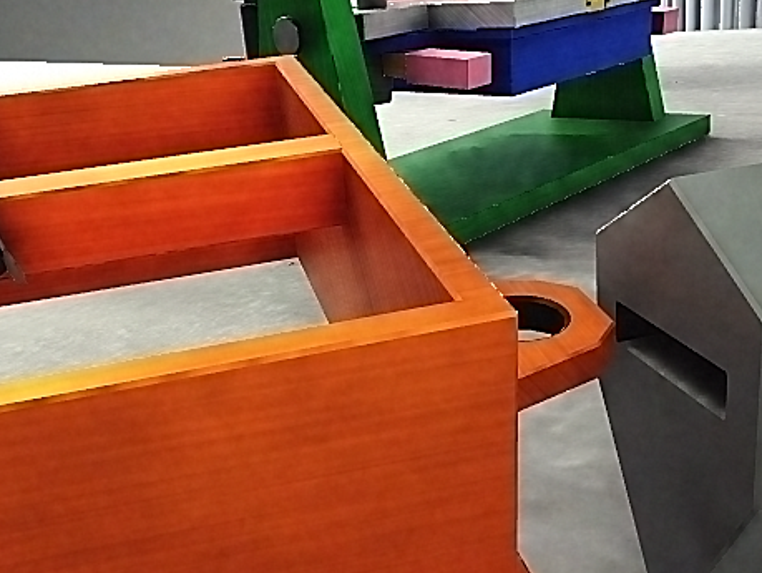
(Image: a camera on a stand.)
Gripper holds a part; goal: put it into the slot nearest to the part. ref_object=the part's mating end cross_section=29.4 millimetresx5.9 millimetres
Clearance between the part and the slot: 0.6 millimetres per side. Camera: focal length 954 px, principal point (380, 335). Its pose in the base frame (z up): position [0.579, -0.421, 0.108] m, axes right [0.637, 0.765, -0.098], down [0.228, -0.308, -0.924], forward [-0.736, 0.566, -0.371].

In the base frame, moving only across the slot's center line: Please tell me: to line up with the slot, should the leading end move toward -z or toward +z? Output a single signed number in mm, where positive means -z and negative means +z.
+4.0
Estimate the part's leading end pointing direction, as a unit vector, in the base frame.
[0.43, 0.90, 0.00]
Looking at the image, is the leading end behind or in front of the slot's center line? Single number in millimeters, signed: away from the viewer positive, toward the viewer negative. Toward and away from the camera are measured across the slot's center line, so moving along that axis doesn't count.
+5.3
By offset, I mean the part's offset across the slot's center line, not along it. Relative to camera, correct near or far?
Near
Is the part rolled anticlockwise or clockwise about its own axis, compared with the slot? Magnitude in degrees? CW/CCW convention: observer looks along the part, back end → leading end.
Clockwise, 7°
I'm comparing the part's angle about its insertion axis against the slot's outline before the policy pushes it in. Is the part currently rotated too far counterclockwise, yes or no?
No.
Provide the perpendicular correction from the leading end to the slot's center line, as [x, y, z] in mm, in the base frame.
[7.0, -3.3, -4.0]
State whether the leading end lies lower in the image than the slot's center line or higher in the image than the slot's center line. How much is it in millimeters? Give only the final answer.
Higher, 7.0 mm
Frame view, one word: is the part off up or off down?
up
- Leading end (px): (596, 320)
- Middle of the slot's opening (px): (665, 355)
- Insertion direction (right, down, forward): [0.96, -0.18, 0.19]
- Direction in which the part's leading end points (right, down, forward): [0.96, -0.18, 0.19]
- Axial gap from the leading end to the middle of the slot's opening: 7.1 mm
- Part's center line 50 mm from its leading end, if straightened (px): (264, 384)
